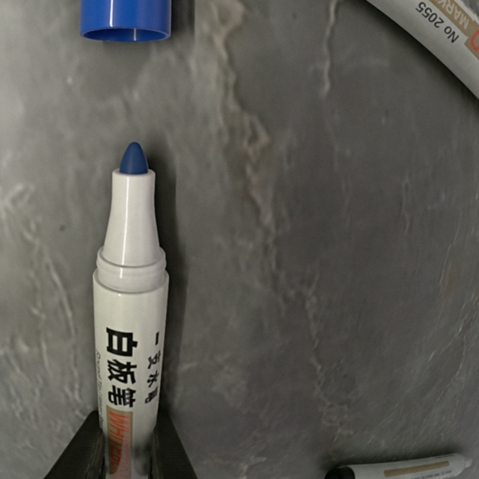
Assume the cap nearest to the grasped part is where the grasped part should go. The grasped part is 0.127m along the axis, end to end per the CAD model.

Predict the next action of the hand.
It's lined up and straight, so guide it straight in.
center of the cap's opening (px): (124, 35)
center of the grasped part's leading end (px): (134, 141)
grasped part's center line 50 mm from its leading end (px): (128, 377)
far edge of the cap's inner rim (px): (125, 41)
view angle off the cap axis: 81°
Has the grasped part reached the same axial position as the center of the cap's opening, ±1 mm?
no
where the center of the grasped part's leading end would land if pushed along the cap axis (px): (136, 35)
